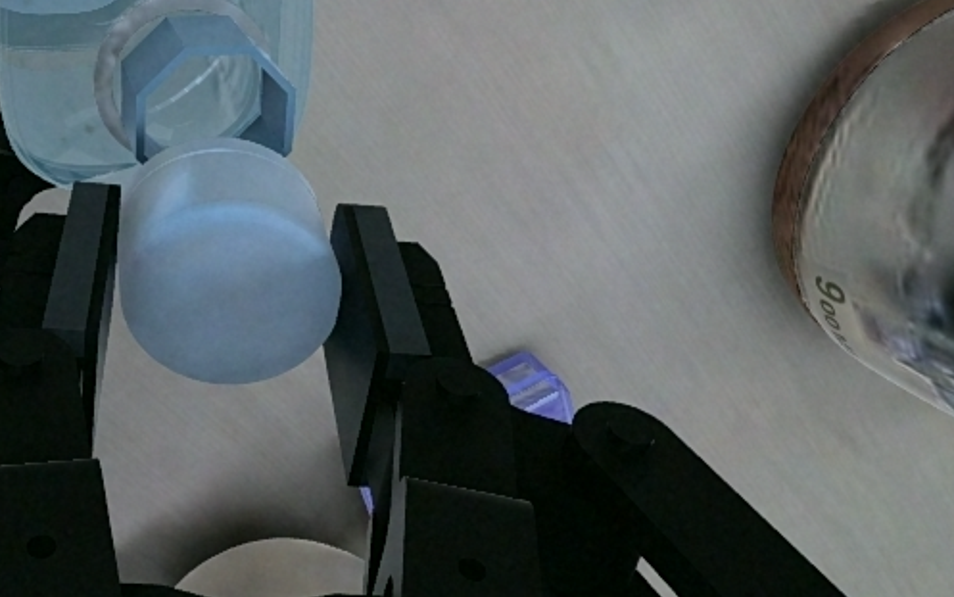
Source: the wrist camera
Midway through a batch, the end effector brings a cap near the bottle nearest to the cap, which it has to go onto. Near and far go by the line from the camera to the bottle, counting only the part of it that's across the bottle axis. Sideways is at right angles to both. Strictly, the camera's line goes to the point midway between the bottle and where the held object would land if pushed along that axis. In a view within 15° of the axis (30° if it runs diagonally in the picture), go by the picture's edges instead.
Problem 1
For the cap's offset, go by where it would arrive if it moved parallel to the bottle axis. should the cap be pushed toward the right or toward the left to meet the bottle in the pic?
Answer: toward the right
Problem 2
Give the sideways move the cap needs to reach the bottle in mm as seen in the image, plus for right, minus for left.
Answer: +7.1 mm
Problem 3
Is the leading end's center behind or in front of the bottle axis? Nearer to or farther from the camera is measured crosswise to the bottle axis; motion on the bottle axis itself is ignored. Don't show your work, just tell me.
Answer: behind
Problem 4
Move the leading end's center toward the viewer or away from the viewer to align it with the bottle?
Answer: toward
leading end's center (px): [218, 227]
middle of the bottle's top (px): [215, 124]
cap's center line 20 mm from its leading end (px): [220, 303]
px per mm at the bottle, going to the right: 6.3
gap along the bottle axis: 8.9 mm
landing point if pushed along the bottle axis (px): [206, 202]
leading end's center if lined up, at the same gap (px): [228, 146]
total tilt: 13°
